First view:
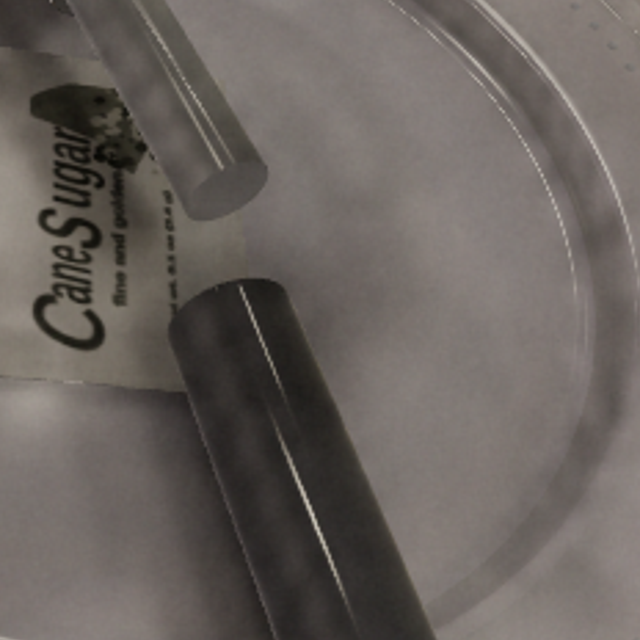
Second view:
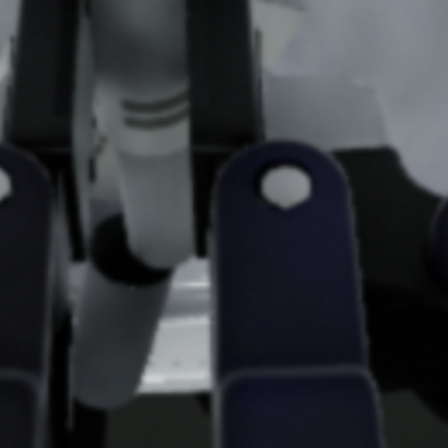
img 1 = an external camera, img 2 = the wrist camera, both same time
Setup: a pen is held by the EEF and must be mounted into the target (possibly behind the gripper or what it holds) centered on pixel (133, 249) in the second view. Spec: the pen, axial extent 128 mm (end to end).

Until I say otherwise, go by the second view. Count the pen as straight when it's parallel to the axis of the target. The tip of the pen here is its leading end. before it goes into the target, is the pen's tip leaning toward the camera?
no

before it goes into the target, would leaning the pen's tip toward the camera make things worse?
no

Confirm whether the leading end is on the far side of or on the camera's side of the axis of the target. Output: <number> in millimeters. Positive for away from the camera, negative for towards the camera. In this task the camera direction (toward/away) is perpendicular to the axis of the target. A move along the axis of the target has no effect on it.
-5

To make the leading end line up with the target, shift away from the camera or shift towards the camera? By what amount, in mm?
Away, 5 mm

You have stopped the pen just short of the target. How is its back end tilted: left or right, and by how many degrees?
Left, 9°

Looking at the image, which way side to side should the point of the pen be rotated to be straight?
Left
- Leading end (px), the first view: [227, 192]
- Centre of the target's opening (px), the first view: [228, 318]
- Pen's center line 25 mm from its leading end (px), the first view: [137, 38]
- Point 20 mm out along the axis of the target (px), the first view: [177, 189]
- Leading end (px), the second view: [164, 236]
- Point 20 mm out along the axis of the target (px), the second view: [150, 178]
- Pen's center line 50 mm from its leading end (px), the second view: [147, 46]
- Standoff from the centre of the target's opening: 14 mm
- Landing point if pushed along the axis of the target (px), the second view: [152, 282]
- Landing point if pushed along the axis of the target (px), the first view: [266, 282]
